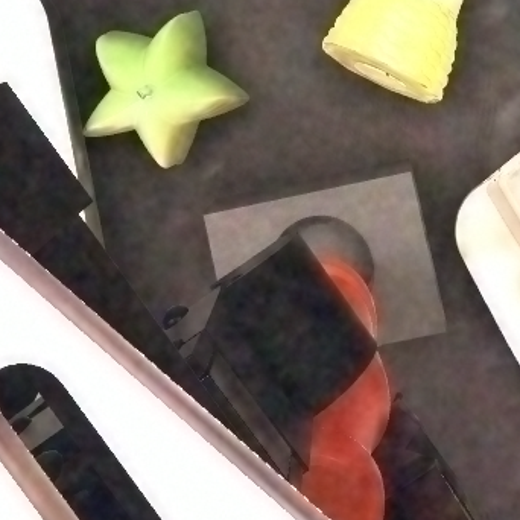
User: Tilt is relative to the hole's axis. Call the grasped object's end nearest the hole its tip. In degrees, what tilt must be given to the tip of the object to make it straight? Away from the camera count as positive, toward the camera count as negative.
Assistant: +3°

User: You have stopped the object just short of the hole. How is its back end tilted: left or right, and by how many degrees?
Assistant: Right, 4°
